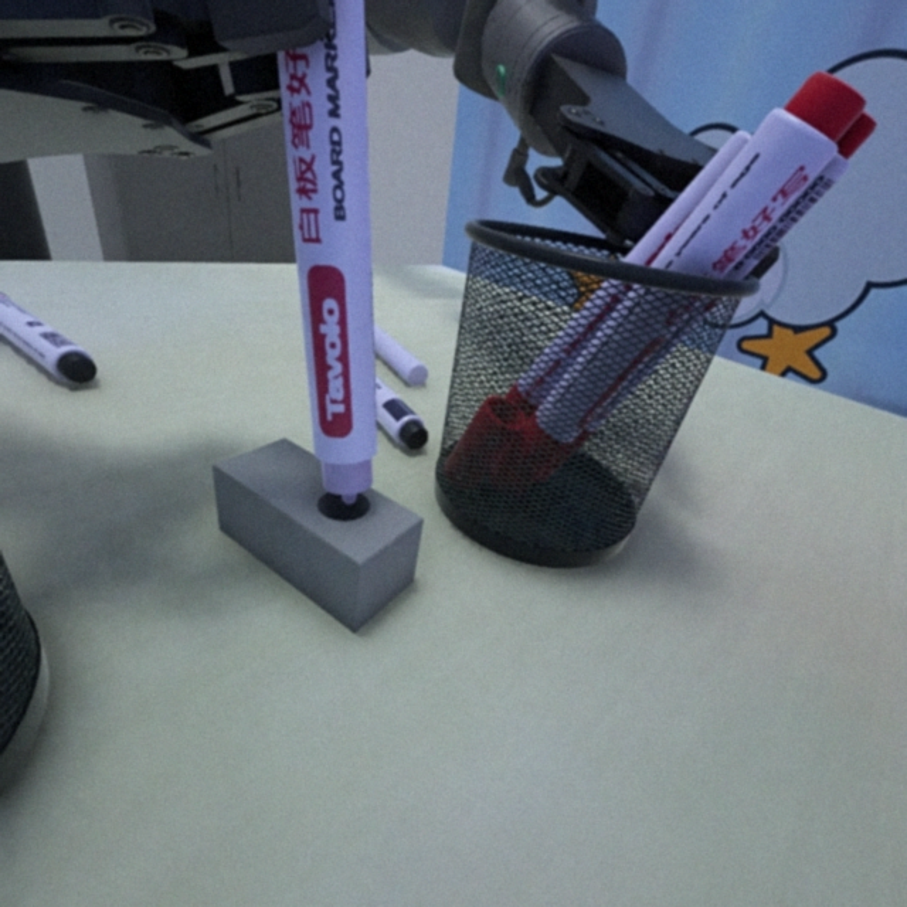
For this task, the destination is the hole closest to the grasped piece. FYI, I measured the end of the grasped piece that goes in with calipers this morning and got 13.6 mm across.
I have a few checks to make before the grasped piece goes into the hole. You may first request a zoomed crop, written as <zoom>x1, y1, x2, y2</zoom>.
<zoom>200, 370, 430, 600</zoom>
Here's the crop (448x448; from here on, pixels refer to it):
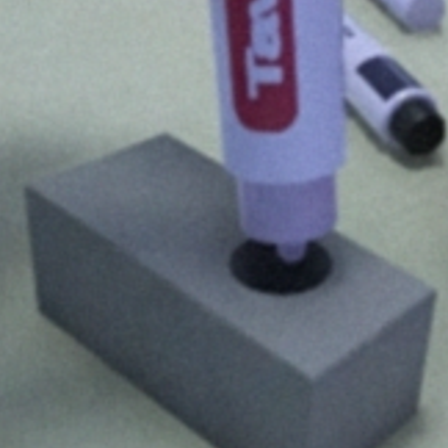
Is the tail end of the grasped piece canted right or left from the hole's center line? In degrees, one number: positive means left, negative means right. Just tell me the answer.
6
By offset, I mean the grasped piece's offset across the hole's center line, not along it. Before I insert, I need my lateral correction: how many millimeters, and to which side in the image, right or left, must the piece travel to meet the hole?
1.5 mm, left
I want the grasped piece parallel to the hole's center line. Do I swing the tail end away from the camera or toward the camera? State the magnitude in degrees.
7 degrees toward
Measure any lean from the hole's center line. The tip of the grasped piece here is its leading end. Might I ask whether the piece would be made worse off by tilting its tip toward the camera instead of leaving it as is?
Yes
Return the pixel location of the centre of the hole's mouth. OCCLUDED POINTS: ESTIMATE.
[281, 262]
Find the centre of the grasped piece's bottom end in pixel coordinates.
[292, 260]
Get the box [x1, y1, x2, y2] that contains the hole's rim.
[229, 233, 332, 295]
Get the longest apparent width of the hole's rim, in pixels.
104
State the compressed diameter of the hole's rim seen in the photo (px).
62
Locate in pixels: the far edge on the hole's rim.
[283, 232]
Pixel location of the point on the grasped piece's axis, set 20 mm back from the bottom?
[284, 135]
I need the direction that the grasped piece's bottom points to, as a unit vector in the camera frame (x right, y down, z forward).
[-0.04, 0.91, 0.41]
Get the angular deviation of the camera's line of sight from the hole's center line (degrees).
52
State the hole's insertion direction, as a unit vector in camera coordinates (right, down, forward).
[-0.16, 0.85, 0.50]
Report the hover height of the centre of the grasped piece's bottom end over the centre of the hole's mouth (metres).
0.0014
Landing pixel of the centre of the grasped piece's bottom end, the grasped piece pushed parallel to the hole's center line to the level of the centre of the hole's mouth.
[291, 267]
